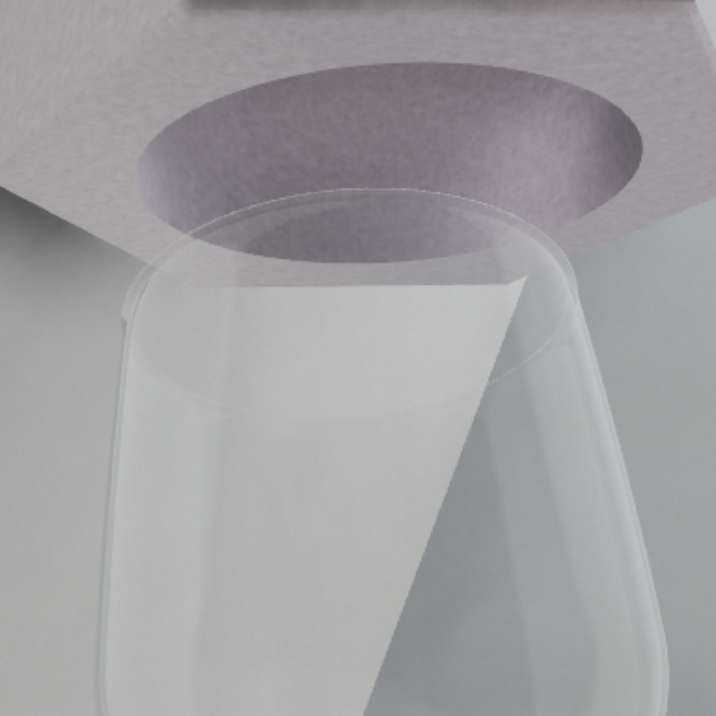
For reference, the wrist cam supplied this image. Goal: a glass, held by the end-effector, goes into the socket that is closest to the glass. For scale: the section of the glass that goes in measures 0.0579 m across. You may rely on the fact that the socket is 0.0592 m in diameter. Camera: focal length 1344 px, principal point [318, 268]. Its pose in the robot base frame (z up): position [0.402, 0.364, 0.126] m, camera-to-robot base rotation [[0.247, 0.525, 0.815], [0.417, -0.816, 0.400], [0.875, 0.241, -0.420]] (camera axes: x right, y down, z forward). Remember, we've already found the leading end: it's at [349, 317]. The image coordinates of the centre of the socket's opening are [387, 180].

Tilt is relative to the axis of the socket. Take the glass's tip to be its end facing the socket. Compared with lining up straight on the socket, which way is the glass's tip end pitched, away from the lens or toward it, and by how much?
Away from the lens, 13°
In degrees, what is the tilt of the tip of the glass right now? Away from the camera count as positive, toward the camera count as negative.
+13°
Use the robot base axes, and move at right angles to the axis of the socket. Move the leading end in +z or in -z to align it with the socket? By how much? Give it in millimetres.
6.7 mm +z
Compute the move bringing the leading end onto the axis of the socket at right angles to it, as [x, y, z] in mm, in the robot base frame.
[-5.9, 1.4, 6.7]
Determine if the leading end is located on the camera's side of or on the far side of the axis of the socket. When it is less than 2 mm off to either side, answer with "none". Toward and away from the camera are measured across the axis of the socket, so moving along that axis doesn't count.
Far side
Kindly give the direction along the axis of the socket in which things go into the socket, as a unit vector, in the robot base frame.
[-0.24, 0.89, -0.40]
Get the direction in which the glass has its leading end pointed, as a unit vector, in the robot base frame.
[-0.02, 0.88, -0.47]
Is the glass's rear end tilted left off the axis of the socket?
No
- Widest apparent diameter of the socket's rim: 507 px
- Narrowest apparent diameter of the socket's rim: 198 px
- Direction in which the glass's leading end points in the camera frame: [-0.05, -0.84, 0.54]
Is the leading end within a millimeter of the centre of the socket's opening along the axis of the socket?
No
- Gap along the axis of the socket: 14.5 mm
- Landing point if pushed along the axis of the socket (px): [344, 205]
